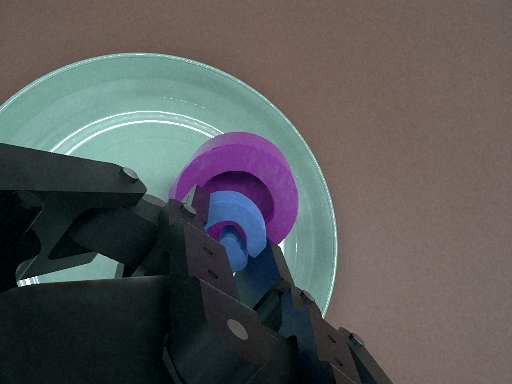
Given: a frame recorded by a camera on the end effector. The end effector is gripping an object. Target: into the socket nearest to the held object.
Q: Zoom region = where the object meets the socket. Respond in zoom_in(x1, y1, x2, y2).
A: zoom_in(120, 120, 310, 310)
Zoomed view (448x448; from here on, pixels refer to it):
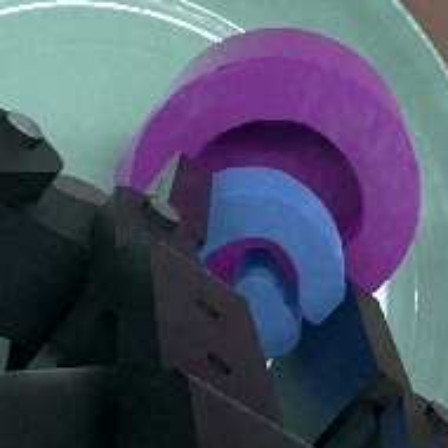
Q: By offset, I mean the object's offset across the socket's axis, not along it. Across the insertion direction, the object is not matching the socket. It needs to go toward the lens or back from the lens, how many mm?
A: Toward the lens, 5.1 mm.
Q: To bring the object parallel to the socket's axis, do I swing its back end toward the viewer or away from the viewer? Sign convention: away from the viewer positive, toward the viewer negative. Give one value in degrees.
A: 0
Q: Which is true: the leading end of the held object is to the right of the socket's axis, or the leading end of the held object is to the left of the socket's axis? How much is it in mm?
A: Left, 3.1 mm
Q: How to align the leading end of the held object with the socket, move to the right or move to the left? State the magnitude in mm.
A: Right, 3.1 mm
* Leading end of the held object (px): (252, 247)
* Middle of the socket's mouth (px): (275, 201)
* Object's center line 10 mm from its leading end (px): (249, 272)
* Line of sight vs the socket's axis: 22°
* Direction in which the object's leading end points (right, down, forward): [-0.01, -0.34, 0.94]
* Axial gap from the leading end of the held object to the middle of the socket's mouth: 10.4 mm
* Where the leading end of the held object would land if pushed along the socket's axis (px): (255, 224)
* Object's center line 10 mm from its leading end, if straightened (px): (248, 272)
